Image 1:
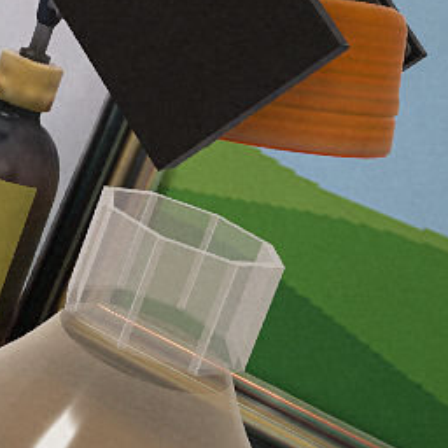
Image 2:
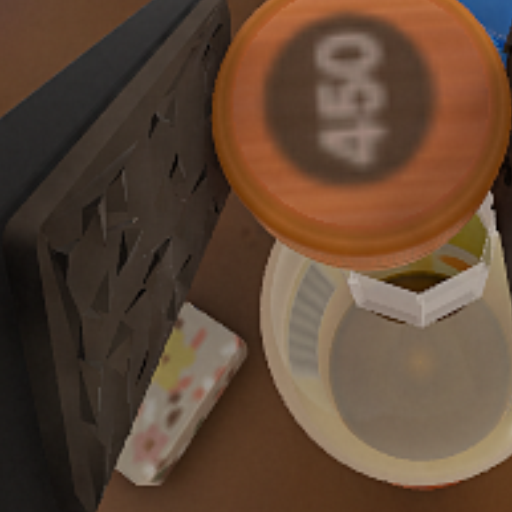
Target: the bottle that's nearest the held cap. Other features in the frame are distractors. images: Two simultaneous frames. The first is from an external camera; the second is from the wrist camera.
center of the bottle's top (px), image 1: (191, 225)
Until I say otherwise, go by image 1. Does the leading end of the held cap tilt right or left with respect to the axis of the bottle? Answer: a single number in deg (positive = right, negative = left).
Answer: 12
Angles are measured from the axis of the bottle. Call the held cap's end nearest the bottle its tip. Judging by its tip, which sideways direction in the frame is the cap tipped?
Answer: Right
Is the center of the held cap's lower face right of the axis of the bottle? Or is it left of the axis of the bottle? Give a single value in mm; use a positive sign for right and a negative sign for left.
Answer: 5
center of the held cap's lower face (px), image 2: (366, 140)
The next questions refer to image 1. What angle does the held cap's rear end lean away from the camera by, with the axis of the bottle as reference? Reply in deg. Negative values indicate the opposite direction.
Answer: 1
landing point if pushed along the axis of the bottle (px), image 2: (373, 182)
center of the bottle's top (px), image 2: (412, 208)
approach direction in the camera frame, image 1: [-0.33, 0.93, 0.14]
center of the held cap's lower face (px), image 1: (268, 135)
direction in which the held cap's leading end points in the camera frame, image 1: [-0.14, 0.99, 0.09]
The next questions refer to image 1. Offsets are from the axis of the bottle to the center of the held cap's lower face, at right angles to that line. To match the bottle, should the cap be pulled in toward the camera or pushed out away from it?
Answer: Pulled in
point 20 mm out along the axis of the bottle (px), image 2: (409, 149)
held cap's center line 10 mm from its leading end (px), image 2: (363, 119)
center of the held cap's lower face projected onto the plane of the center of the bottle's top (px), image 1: (230, 233)
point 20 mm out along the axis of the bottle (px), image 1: (244, 84)
